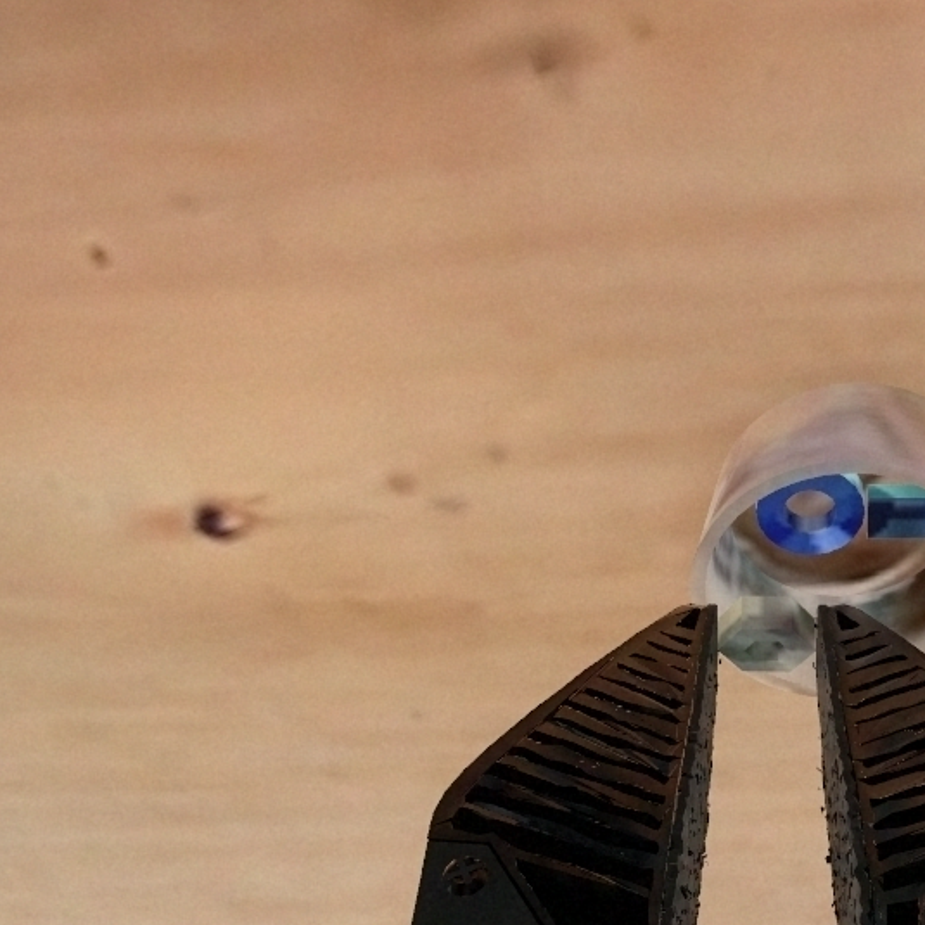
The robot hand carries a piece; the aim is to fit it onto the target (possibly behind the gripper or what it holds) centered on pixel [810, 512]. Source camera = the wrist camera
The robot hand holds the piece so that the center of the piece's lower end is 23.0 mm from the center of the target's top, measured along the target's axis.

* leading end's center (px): (766, 618)
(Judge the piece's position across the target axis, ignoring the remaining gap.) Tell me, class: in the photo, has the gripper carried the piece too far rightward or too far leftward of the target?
It has carried it too far leftward.
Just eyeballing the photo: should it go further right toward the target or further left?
It should go further right.
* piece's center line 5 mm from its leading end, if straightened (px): (766, 643)
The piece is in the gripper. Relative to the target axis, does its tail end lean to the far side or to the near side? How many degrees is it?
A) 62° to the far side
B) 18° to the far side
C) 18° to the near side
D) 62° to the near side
B
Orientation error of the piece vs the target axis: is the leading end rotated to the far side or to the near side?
near side
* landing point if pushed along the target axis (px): (768, 516)
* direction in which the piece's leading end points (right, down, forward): [0.04, -0.81, 0.58]
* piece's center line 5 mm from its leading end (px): (766, 650)
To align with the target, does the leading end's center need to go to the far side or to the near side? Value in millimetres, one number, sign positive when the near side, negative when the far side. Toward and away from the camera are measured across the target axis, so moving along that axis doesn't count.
1
